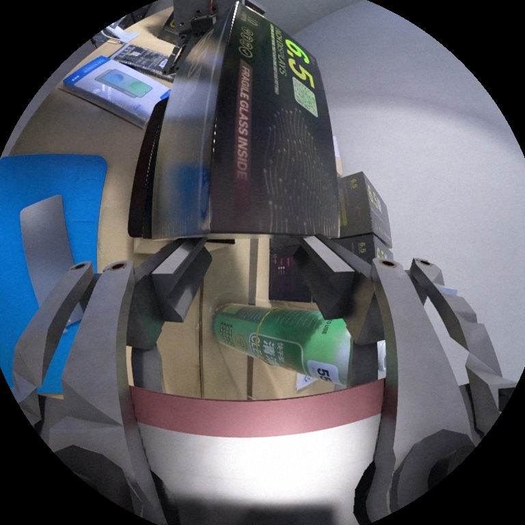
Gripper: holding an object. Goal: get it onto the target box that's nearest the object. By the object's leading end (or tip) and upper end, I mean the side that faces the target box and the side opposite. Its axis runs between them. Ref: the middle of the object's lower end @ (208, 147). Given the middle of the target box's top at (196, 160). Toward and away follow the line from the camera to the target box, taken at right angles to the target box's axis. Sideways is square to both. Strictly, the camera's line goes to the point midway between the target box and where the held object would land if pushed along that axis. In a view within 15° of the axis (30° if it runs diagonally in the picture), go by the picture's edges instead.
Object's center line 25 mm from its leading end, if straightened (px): (222, 132)
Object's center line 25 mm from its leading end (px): (222, 135)
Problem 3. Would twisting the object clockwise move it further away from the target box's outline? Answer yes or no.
No
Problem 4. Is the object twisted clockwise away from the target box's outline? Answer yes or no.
No
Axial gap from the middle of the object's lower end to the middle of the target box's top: 25 mm
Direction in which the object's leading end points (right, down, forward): [-0.68, -0.07, 0.73]
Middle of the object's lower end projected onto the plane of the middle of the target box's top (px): (196, 159)
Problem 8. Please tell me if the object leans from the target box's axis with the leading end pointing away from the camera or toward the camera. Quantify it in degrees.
Away, 7 degrees
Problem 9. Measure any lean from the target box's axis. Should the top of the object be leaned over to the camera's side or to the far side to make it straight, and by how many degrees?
To the far side, 7 degrees.
